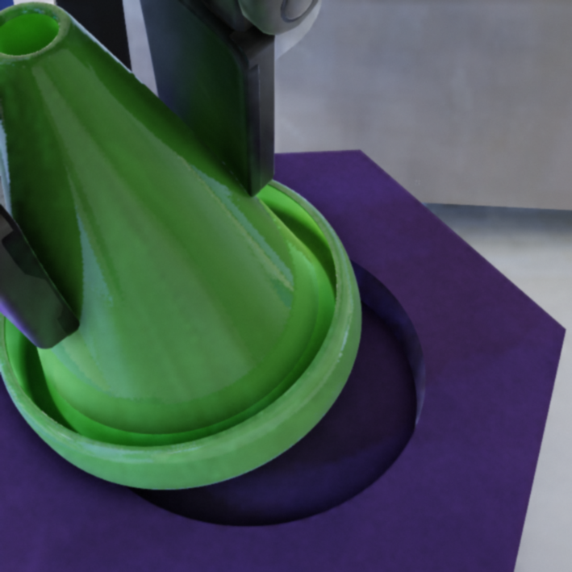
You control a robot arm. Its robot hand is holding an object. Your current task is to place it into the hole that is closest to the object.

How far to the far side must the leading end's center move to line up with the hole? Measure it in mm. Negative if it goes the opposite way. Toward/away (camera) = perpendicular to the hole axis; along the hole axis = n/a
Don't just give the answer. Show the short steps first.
Leading end at [192, 330], hole at [255, 363]
Gap along the axis ≈ 9.5 mm
Pushed straight in, it lands at [196, 356]
Its miss has a component of 10.2 px to the far side
Scale that way ≈ 3.84 px/mm
Offset = 10.2 / 3.84 = 2.7 mm
Final answer: -2.7
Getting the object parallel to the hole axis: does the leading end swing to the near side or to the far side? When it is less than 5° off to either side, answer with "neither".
neither
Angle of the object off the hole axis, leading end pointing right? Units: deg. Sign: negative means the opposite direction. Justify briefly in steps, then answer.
Leading end at [192, 330]
50 mm back along its center line: [95, 151]
If it were straight, that would be at [166, 134]
The difference has a component of 71.3 px left
At about 7.12 px/mm, that's 71.3 / 7.12 = 10.0 mm
Its tail end leans asin(10.0 / 50) = 12° that way, so its leading end points right
Final answer: 12
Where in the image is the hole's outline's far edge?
[242, 232]
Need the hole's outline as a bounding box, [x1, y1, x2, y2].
[70, 232, 425, 525]
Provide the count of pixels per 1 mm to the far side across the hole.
3.8
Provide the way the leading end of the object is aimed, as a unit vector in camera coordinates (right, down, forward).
[0.02, 0.43, 0.90]
